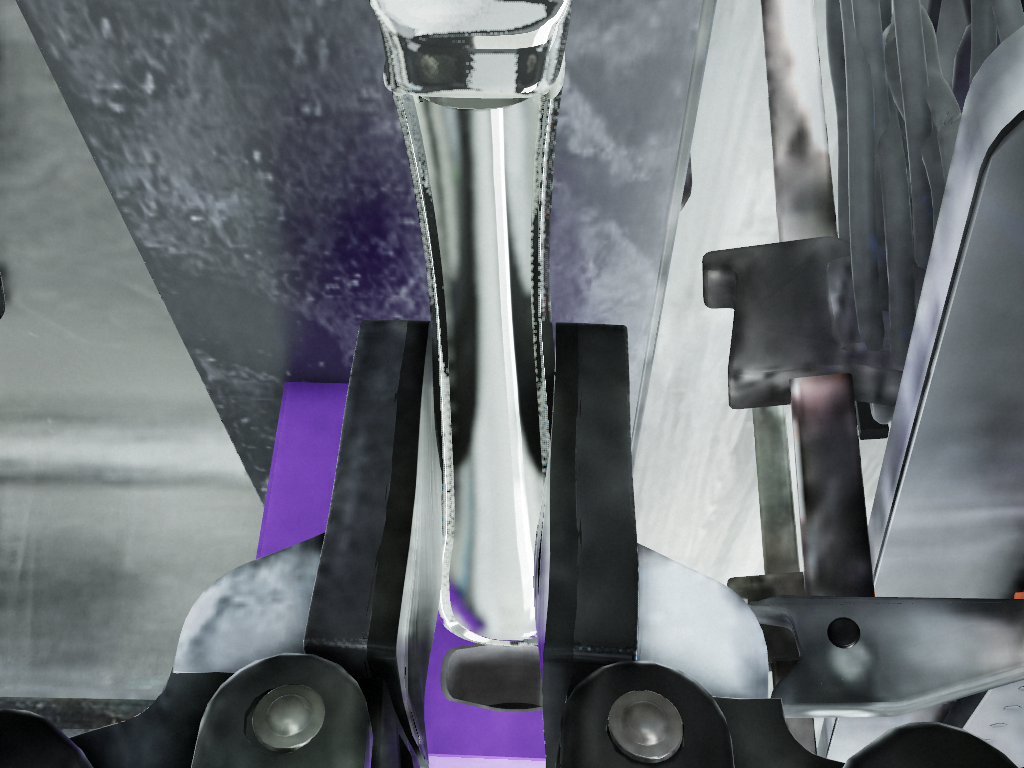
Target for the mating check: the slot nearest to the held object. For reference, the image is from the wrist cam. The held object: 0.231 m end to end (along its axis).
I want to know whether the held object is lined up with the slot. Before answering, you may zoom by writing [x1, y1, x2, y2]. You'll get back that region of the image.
[310, 348, 730, 768]
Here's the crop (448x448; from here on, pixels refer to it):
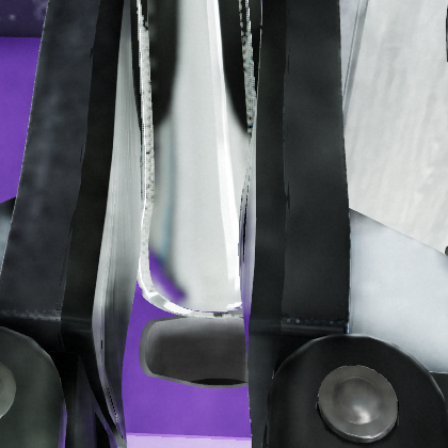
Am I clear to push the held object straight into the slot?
Yes. It's lined up and straight, so push it straight in.
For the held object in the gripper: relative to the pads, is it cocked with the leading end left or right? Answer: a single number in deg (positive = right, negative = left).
-0.4
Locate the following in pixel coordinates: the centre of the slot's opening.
(215, 349)
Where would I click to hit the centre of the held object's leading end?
(211, 293)
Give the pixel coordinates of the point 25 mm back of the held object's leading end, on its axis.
(207, 221)
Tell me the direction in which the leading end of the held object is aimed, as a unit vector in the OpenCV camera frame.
[0.01, 0.52, 0.86]
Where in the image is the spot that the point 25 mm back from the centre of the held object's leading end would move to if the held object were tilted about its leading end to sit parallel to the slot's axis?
(205, 226)
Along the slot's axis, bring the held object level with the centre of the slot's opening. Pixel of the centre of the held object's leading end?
(216, 350)
